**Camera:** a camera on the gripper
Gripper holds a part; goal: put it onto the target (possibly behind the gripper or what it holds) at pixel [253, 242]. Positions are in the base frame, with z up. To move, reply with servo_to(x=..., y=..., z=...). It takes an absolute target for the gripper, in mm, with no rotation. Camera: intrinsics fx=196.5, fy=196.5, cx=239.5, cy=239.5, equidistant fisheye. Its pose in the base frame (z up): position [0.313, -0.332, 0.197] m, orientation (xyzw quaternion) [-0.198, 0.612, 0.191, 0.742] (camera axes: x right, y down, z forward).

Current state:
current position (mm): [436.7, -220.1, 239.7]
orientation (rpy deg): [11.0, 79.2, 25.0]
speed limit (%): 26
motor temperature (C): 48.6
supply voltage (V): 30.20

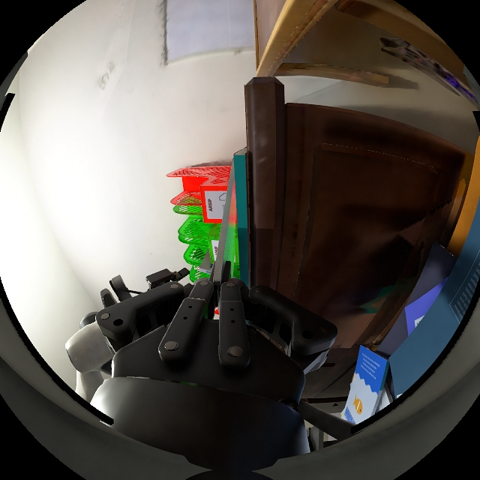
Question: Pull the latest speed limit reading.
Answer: 26%

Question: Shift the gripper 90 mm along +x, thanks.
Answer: servo_to(x=526.7, y=-220.1, z=239.7)
